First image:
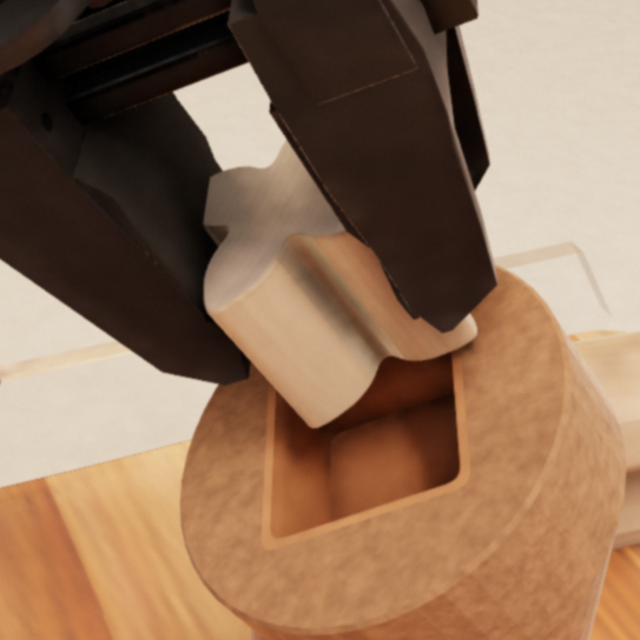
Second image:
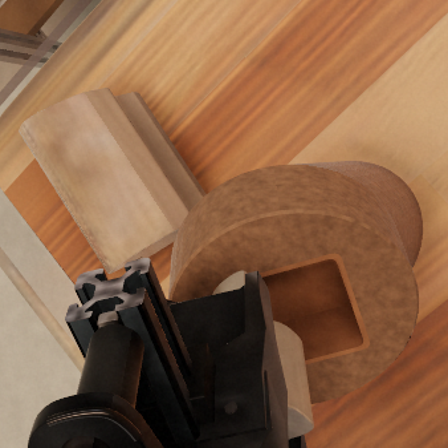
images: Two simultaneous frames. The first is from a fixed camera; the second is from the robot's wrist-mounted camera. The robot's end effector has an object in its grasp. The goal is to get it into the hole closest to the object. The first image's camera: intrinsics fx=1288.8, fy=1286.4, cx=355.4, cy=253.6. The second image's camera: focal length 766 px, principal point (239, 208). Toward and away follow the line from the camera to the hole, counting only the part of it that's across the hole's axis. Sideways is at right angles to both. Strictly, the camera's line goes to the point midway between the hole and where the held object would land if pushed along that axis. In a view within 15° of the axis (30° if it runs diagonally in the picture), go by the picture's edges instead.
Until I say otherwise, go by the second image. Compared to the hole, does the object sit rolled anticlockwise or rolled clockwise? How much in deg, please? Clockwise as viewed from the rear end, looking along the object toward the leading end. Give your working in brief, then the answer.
Across its leading end, its midline runs from (179, 355) to (274, 305)
Matched to the hole, that would run from (173, 345) to (280, 315)
So it's rolled about 14° anticlockwise
Answer: 14° anticlockwise
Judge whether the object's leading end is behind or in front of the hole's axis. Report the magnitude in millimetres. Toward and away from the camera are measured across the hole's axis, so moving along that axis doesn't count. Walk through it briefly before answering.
The second image: leading end at (226, 330), hole at (293, 318)
The first image: leading end at (373, 321), hole at (361, 424)
Let g be the gap along the axis, d the offset away from the second image's camera, and s the offset to the right in the second image
s ≈ -14.5 mm
In the second image it looks 0.7 mm out along the axis: 0.65 g + 0.76 d + 0.05 s = 0.7
In the first image it looks 9.8 mm across the axis (right is positive): -0.71 d - 0.71 s = 9.8
Solving: g = 1.4 mm, d = 0.7 mm
Answer: 0.7 mm behind
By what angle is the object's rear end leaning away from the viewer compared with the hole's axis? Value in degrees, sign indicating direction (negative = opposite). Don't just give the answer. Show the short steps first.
If it were straight, the object would be seen about 41° from end-on
It's seen about 40° from end-on
Its rear end leans 41 - 40 = 1° toward the viewer, so its leading end points away from the viewer
Answer: -1
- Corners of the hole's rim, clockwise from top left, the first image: (273, 378), (447, 313), (465, 477), (270, 542)
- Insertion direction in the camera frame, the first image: [0.47, 0.61, 0.63]
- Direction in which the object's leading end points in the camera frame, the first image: [0.46, 0.62, 0.63]
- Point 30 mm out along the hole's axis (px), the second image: (309, 426)
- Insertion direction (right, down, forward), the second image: [-0.03, -0.53, 0.85]
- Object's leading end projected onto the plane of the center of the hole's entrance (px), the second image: (226, 325)
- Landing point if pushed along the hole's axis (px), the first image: (379, 329)
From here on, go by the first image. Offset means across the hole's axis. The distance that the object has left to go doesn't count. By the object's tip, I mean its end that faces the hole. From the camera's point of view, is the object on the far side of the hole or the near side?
The far side
